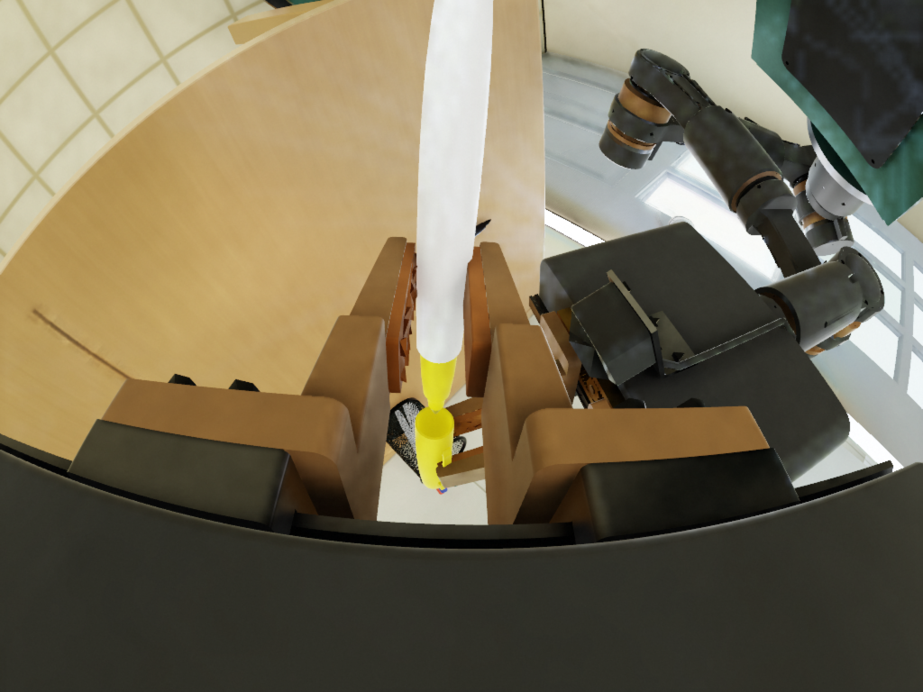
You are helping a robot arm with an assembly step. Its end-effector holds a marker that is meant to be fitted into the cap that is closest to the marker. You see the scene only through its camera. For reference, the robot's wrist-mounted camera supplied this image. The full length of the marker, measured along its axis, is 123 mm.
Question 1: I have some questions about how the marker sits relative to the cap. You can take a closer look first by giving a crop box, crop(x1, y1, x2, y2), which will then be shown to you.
crop(380, 360, 490, 470)
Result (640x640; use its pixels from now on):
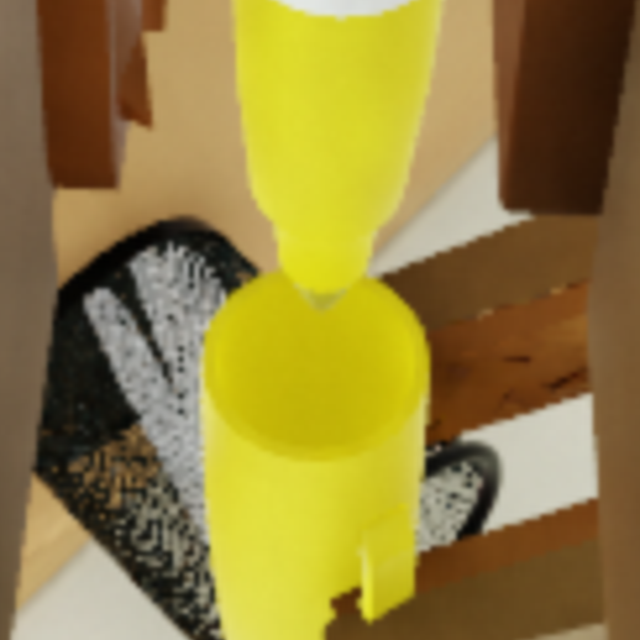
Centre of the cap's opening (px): [315, 360]
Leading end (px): [321, 304]
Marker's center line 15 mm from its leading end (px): [328, 166]
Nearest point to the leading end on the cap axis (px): [315, 359]
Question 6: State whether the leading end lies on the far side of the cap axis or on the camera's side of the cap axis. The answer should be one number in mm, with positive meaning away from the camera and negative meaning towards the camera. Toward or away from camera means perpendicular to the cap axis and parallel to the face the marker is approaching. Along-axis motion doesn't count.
3.7
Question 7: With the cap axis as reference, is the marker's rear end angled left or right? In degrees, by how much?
1° right
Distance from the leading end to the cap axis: 3.7 mm
